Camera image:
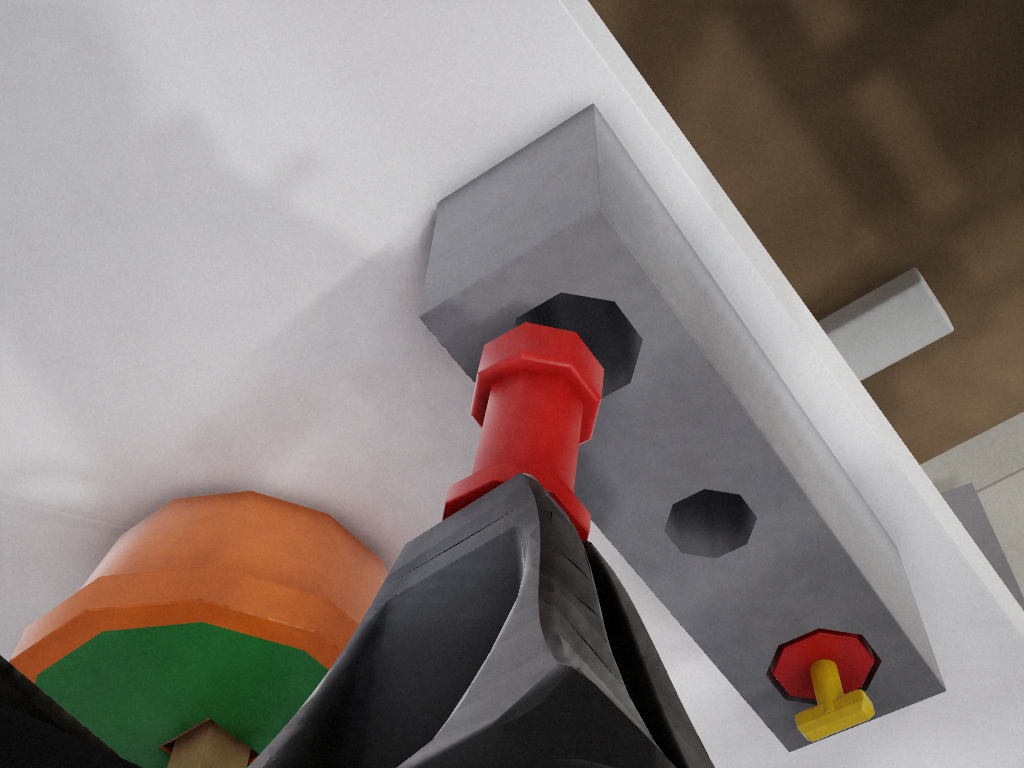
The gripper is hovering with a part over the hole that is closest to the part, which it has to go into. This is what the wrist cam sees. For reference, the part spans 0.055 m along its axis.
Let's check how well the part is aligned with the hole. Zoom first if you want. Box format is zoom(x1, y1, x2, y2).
zoom(380, 220, 710, 550)
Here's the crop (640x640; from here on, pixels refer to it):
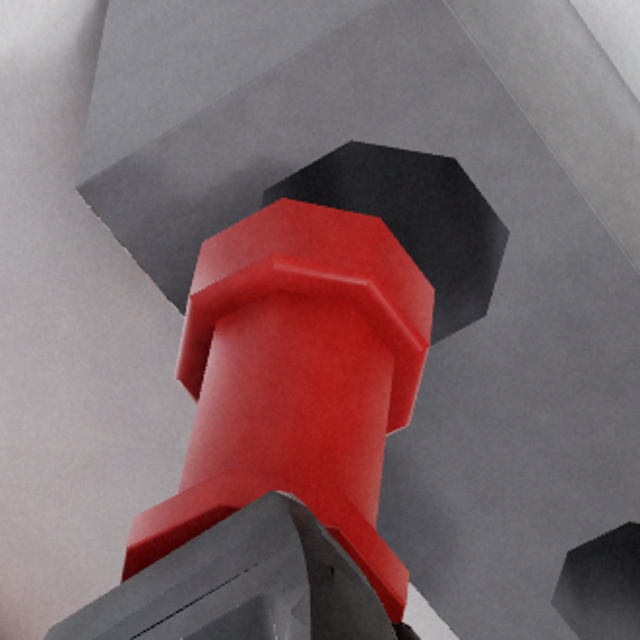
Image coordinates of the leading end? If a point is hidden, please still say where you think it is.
[310, 299]
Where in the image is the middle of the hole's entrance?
[376, 254]
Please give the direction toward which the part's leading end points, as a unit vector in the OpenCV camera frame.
[0.11, -0.55, 0.83]
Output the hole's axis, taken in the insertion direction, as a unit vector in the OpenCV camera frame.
[0.03, -0.57, 0.82]
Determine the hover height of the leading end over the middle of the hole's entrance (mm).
12.5
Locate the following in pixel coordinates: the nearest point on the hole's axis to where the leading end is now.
[378, 336]
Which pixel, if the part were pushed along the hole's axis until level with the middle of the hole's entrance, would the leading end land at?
[312, 218]
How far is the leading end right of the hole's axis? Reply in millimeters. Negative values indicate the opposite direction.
-5.5
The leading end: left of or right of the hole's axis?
left
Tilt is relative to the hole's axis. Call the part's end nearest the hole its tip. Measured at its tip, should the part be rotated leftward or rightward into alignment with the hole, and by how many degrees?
Leftward, 4.7°
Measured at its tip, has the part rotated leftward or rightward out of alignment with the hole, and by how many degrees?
Rightward, 4.7°
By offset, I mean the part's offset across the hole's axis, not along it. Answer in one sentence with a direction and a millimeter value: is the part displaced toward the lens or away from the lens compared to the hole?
It is displaced 3.7 mm toward the lens.
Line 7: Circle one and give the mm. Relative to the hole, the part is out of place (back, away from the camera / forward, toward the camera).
Forward, toward the camera, 3.7 mm
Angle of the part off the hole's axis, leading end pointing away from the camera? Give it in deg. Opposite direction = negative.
0.9
